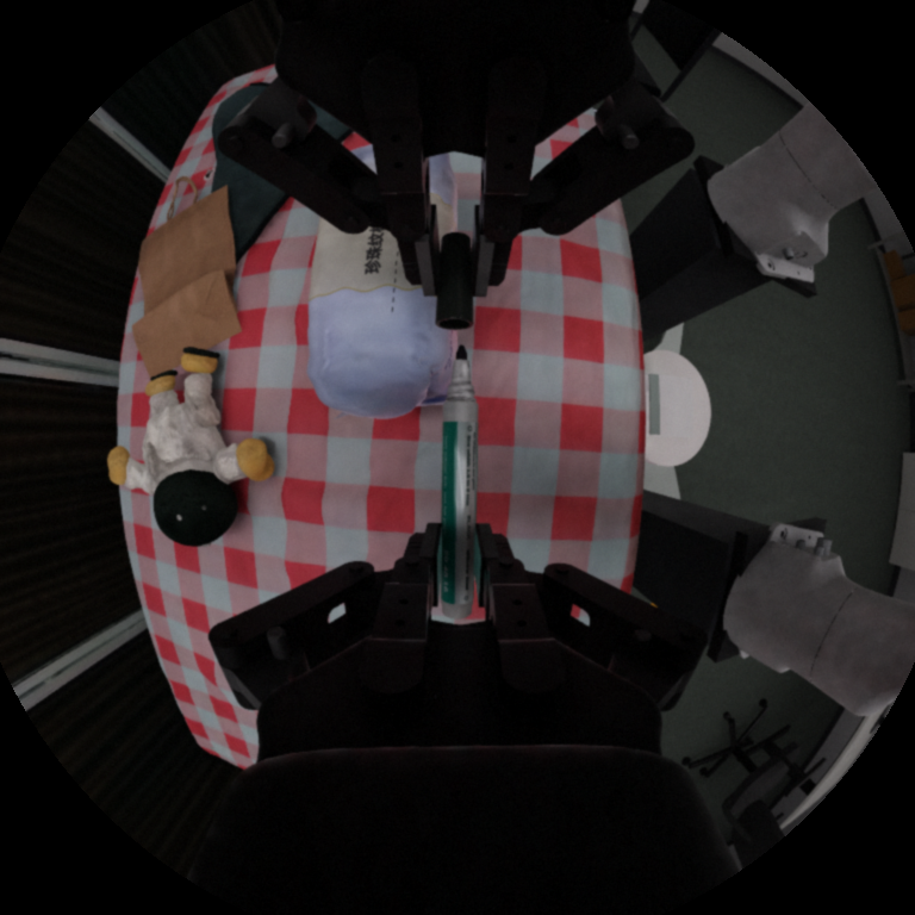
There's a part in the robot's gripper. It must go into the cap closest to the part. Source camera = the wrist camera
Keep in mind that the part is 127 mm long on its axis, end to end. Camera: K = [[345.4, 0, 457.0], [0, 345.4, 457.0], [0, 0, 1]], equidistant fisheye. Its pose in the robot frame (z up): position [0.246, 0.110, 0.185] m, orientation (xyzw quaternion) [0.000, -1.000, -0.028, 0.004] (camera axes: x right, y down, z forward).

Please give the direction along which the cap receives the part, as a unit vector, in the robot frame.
[-0.01, -1.00, 0.00]

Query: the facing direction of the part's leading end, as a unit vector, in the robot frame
[-0.02, -1.00, -0.01]

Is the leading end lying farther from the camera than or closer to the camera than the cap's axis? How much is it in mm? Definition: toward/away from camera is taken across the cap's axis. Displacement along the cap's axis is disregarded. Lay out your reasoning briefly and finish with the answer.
Leading end at [461, 345], cap at [454, 324]
Gap along the axis ≈ 6.2 mm
Pushed straight in, it lands at [461, 332]
Its miss has a component of 8.0 px farther from the camera
Scale that way ≈ 0.69 px/mm
Offset = 8.0 / 0.69 = 11.6 mm
=> 11.6 mm farther

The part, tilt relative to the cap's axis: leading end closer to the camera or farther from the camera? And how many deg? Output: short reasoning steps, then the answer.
If it were straight, the part would be seen about 75° from end-on
It's seen about 74° from end-on
Its back end leans 75 - 74 = 1° closer to the camera, so its leading end points farther from the camera
=> 1 degree farther

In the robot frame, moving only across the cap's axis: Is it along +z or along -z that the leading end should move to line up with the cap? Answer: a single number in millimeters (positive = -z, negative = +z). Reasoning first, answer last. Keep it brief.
Move right ≈ -3.3 mm, along [-1.00, 0.01, 0.01]
Move farther from the camera ≈ -11.6 mm, along [-0.01, 0.00, -1.00]
z: -3.3 × 0.01 + -11.6 × -1.0 = 11.6 mm
=> -11.6

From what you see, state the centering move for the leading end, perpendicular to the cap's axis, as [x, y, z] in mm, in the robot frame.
[3.3, 0.0, 11.6]

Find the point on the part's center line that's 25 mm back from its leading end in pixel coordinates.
[460, 399]

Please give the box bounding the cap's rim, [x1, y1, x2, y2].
[439, 319, 469, 328]

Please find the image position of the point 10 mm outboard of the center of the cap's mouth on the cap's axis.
[454, 346]

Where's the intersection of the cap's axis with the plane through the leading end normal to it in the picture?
[454, 337]

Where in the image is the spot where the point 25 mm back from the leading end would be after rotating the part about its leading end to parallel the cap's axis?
[461, 399]
